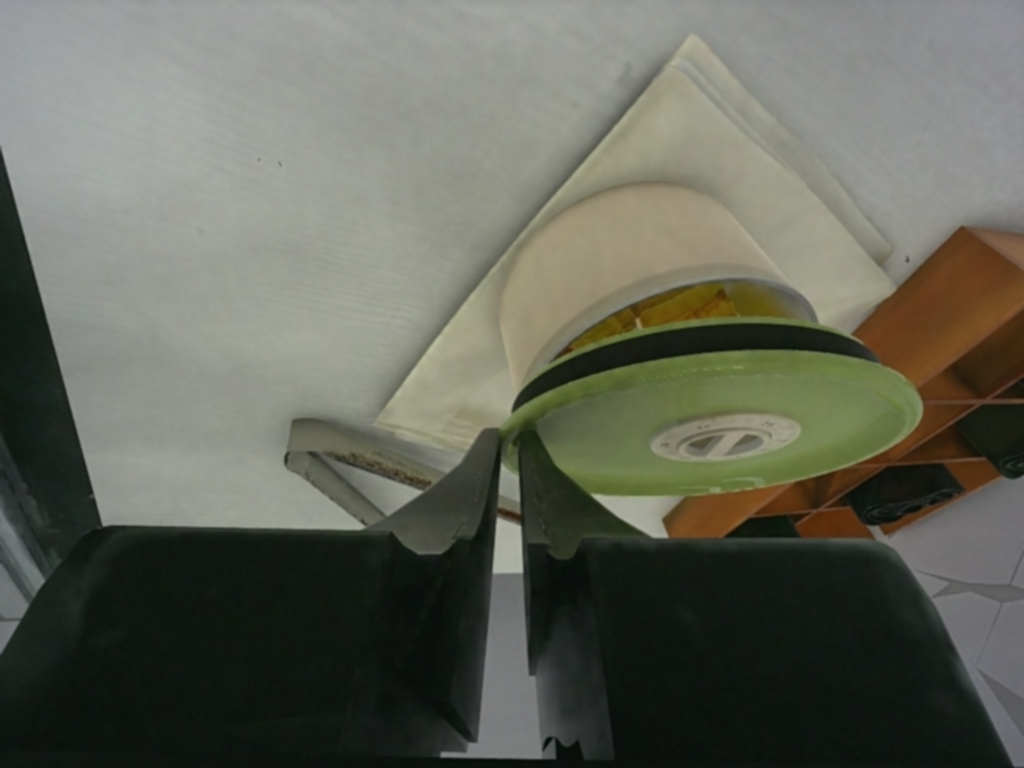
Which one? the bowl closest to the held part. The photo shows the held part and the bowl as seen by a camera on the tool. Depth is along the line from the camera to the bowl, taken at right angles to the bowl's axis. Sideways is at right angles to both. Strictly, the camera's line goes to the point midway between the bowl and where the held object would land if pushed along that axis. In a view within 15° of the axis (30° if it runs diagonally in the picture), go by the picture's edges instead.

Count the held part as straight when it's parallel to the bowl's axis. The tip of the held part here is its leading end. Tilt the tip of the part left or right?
Left
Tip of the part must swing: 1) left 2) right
1
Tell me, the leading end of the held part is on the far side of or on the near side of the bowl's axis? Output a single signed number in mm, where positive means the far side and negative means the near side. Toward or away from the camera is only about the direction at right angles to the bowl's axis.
-24
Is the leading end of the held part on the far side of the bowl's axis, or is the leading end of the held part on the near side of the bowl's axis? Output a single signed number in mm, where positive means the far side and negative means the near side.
-24
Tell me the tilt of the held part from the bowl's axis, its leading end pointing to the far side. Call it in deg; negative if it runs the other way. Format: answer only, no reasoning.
-7
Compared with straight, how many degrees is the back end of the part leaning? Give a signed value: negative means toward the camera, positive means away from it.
+7°
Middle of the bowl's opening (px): x=665, y=396
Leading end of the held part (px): x=677, y=408
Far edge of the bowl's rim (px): x=692, y=451
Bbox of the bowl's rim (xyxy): [525, 282, 812, 470]
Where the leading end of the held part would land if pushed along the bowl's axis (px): x=654, y=362
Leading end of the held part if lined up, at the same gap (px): x=686, y=439
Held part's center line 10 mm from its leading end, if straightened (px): x=689, y=433
